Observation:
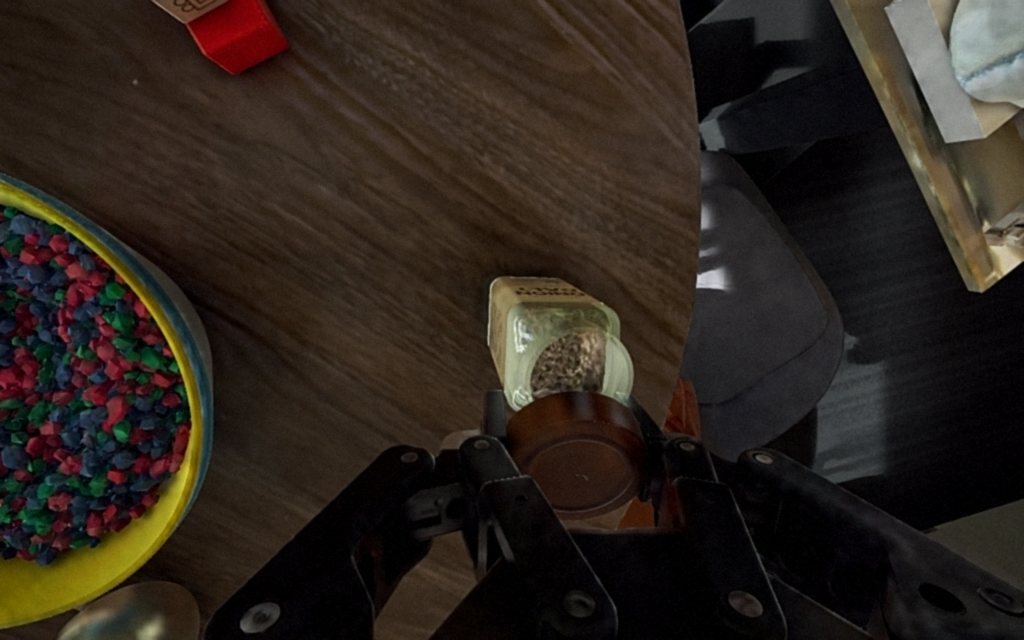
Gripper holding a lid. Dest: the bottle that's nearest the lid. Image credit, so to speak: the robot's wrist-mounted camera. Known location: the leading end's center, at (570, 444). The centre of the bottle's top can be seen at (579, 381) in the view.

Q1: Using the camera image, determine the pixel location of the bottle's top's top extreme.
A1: (582, 326)
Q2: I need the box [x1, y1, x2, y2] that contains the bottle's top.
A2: [525, 327, 633, 433]
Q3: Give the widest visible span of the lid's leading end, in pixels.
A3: 141 px
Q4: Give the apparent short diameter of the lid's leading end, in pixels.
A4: 99 px
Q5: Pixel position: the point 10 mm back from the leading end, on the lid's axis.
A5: (575, 470)
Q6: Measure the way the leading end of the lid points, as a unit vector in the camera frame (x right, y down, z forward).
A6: [-0.04, -0.53, 0.85]
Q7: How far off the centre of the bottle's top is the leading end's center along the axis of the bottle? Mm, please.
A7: 13.7 mm
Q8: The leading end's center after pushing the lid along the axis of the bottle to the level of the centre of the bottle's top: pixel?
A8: (559, 425)
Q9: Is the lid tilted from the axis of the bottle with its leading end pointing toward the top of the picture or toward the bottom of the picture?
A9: up
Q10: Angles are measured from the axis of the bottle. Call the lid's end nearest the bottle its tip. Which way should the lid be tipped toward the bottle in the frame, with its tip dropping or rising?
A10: dropping
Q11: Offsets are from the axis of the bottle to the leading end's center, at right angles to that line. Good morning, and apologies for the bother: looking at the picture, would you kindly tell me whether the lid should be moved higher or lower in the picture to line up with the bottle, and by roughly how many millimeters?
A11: Higher, by 15.8 mm
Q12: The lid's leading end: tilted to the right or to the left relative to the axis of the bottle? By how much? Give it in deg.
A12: right, 5.7 degrees
